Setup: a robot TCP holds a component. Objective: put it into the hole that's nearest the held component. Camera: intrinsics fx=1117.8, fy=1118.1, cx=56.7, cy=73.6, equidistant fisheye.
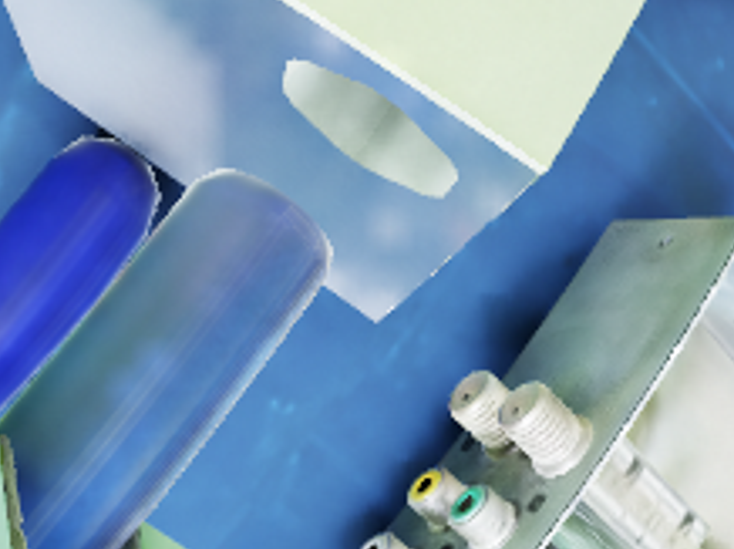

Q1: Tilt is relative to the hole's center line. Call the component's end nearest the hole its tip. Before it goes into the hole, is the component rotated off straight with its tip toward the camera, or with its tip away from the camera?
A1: It's rotated with its tip away from the camera.
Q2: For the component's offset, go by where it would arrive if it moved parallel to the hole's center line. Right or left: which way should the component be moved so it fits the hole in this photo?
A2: right
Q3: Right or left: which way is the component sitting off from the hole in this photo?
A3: left
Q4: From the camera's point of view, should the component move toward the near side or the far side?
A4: Toward the near side.
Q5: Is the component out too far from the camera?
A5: Yes
